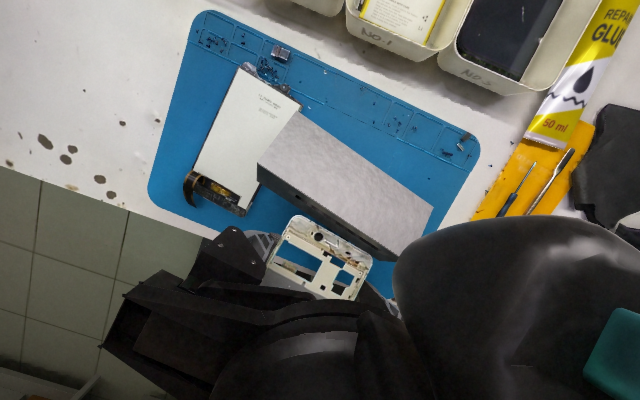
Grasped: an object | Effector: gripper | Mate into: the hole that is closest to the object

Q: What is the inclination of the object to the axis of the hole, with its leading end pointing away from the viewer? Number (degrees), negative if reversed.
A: -9
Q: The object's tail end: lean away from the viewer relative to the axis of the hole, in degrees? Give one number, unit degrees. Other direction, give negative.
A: 9
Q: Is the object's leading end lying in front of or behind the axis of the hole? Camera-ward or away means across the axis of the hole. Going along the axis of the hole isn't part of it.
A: Behind
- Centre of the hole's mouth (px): [338, 224]
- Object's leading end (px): [335, 234]
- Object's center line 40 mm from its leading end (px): [311, 280]
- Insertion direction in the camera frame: [0.50, -0.81, 0.31]
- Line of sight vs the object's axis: 86°
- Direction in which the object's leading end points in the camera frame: [0.49, -0.86, 0.16]
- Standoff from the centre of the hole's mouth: 5 mm
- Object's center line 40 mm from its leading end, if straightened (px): [310, 281]
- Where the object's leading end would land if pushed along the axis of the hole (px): [338, 229]
